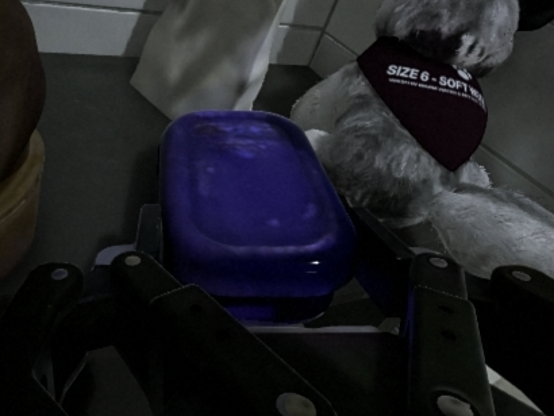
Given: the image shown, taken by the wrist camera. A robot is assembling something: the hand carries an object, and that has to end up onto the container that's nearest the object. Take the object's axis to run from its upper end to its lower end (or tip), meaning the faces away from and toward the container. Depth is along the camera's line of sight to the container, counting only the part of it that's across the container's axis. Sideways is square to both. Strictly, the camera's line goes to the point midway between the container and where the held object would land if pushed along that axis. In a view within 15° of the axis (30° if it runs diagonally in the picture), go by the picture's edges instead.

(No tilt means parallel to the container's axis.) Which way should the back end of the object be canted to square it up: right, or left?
It should be canted right.
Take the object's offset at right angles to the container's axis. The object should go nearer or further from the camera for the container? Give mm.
Further, 4.8 mm.
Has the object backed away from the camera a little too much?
No
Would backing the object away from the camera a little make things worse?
No
